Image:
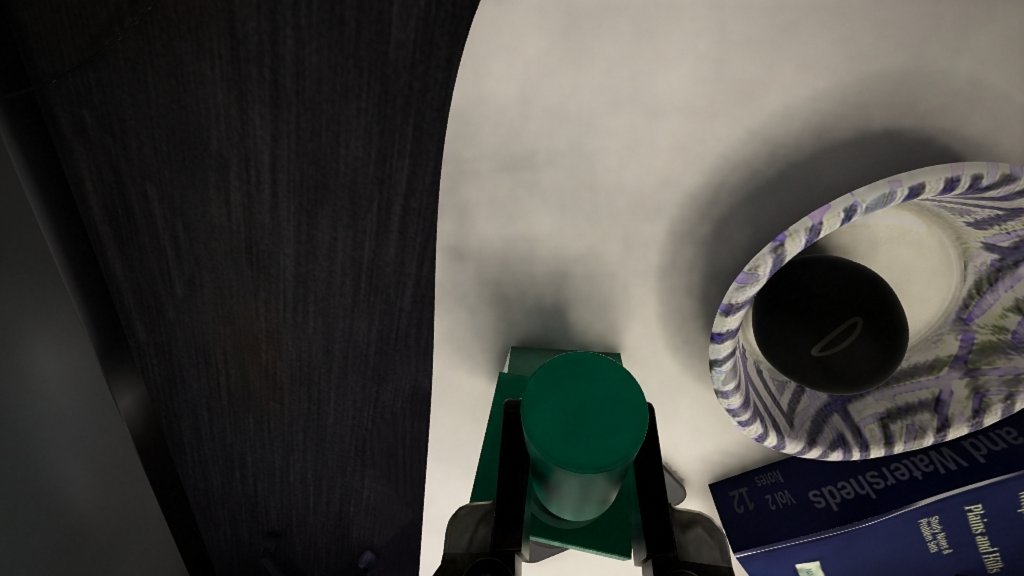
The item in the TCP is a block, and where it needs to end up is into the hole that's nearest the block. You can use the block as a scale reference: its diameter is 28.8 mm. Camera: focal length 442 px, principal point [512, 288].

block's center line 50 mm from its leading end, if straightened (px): [580, 432]
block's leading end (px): [574, 472]
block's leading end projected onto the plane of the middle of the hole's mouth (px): [572, 487]
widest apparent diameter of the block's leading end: 93 px
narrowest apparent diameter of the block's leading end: 86 px
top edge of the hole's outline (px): [562, 433]

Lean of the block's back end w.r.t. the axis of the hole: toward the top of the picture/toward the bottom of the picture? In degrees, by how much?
up, 4°

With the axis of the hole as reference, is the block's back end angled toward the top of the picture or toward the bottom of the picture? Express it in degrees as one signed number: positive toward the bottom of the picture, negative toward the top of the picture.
-4
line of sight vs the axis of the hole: 10°
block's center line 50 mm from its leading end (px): [582, 418]

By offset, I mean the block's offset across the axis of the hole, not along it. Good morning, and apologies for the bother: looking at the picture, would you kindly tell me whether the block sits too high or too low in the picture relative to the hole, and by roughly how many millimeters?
Too low, by 5 mm
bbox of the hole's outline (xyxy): [524, 433, 606, 520]
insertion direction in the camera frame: [0.09, 0.54, 0.84]
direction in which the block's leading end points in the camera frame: [0.08, 0.60, 0.80]

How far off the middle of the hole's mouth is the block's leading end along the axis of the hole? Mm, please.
Unclear when looking along the axis: probably 25 to 45 mm. A look from the side would settle it.
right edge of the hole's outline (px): [606, 473]
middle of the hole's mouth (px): [565, 474]
